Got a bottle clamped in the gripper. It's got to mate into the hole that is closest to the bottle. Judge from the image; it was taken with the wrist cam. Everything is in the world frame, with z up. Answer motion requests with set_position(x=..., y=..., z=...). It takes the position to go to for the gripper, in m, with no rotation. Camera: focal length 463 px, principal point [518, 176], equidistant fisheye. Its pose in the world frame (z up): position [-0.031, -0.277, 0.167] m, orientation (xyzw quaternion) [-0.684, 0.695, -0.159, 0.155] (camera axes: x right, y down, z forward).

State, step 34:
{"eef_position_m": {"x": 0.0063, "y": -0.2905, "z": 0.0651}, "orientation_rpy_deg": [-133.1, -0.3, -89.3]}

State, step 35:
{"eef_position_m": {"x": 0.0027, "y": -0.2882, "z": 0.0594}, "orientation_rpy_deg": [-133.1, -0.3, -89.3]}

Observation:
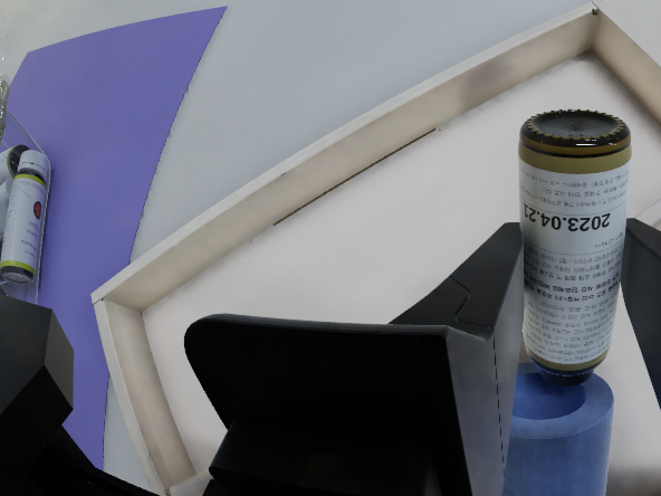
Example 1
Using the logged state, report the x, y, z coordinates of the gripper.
{"x": 0.0027, "y": -0.2882, "z": 0.0594}

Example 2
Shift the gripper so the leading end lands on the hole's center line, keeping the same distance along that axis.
set_position(x=-0.0023, y=-0.2802, z=0.0682)

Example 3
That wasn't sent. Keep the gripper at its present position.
set_position(x=0.0027, y=-0.2882, z=0.0594)
